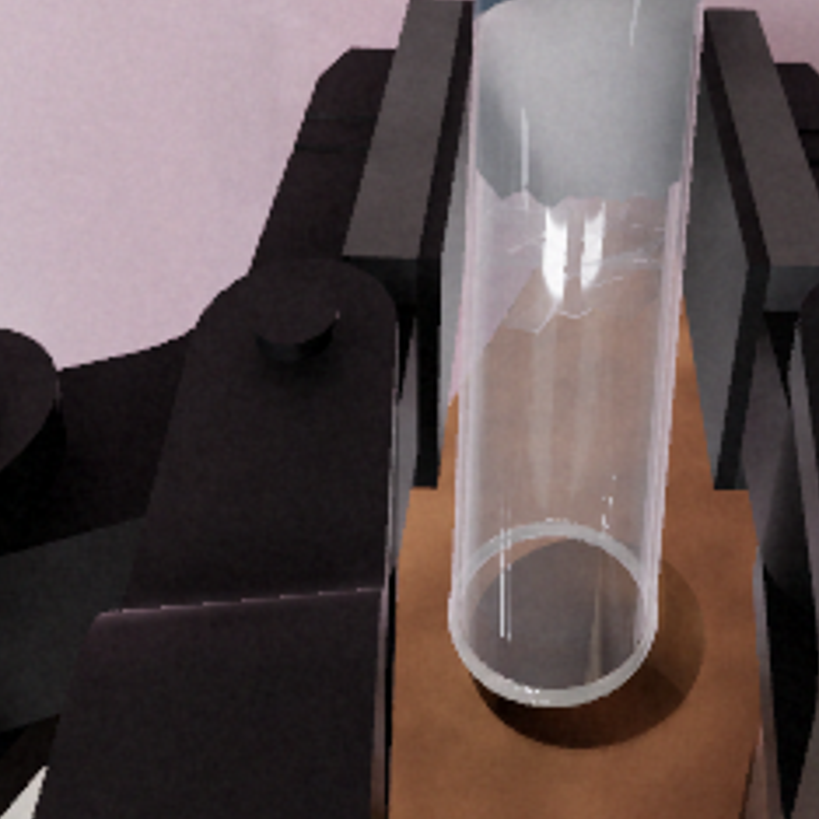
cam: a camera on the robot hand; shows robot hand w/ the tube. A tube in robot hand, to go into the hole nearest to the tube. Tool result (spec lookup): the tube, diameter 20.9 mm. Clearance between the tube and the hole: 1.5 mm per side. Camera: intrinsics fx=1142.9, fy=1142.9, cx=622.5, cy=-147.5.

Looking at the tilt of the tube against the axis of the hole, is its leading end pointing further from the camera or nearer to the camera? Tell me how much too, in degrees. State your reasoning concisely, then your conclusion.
If it were straight, the tube would be seen about 44° from end-on
It's seen about 45° from end-on
Its back end leans 45 - 44 = 1° further from the camera, so its leading end points nearer to the camera
Answer: 1 deg nearer

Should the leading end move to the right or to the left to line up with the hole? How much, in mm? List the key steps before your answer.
Leading end at (553, 613), hole at (586, 632)
Gap along the axis ≈ 2.0 mm
Pushed straight in, it lands at (553, 630)
Its miss has a component of 32.6 px to the left
Scale that way ≈ 9.98 px/mm
Offset = 32.6 / 9.98 = 3.3 mm
Answer: 3.3 mm right

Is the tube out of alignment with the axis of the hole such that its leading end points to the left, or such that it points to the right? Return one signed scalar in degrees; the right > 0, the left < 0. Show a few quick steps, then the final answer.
Leading end at (553, 613)
50 mm back along its center line: (580, 152)
If it were straight, that would be at (537, 155)
The difference has a component of 43.2 px to the right
At about 11.01 px/mm, that's 43.2 / 11.01 = 3.9 mm
Its back end leans asin(3.9 / 50) = 4° that way, so its leading end points to the left
Answer: -4

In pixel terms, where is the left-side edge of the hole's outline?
(466, 641)

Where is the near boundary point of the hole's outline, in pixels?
(592, 748)

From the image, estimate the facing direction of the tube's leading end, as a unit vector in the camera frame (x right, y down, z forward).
[-0.06, 0.98, 0.20]

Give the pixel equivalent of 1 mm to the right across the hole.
10.0

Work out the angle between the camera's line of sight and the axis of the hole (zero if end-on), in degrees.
43

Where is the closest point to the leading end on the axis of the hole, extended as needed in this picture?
(586, 615)
